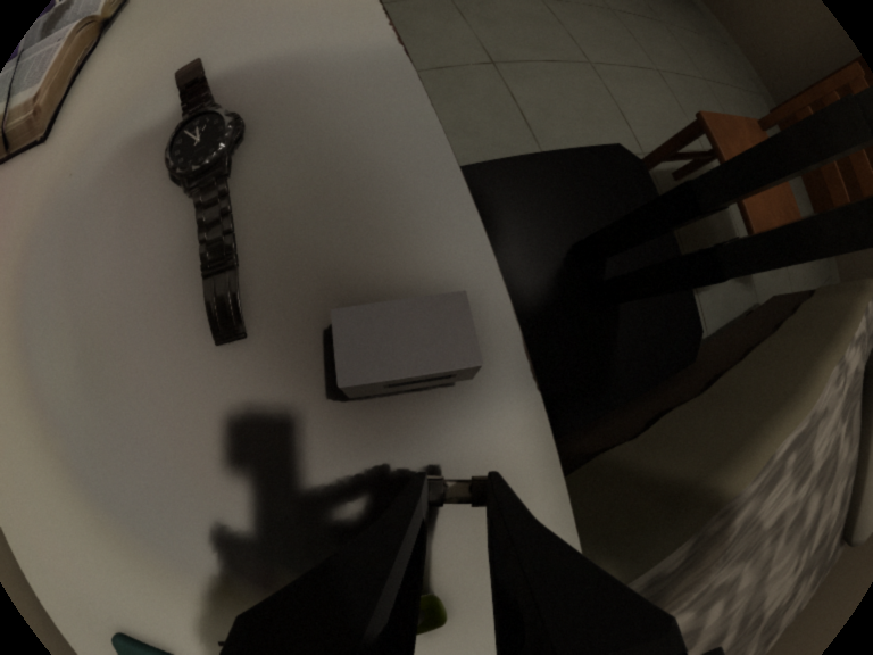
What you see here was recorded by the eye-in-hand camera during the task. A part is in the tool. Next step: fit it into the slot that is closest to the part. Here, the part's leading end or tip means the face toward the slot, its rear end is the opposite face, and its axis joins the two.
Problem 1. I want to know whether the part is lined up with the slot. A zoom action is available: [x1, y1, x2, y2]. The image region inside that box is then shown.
[350, 340, 540, 530]
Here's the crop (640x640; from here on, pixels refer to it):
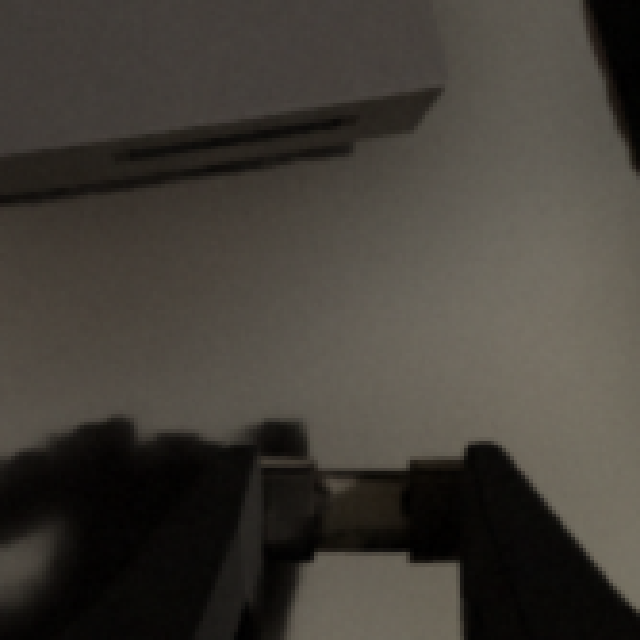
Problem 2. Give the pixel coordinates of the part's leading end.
[362, 459]
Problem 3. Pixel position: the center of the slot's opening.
[237, 139]
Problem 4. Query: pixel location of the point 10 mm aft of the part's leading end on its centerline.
[361, 558]
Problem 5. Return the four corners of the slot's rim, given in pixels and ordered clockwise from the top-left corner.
[129, 151], [344, 117], [339, 127], [132, 160]
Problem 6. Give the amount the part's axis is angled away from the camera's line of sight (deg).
85°
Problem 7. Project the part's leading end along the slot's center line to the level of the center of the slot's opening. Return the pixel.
[299, 133]
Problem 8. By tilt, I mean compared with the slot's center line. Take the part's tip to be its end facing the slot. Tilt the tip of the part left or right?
Left
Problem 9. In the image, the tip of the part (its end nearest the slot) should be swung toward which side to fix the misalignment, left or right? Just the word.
left
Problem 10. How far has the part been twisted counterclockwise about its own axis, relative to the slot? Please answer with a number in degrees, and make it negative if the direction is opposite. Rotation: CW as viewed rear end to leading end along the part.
6
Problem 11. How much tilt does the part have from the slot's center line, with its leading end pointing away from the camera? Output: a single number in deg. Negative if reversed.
9
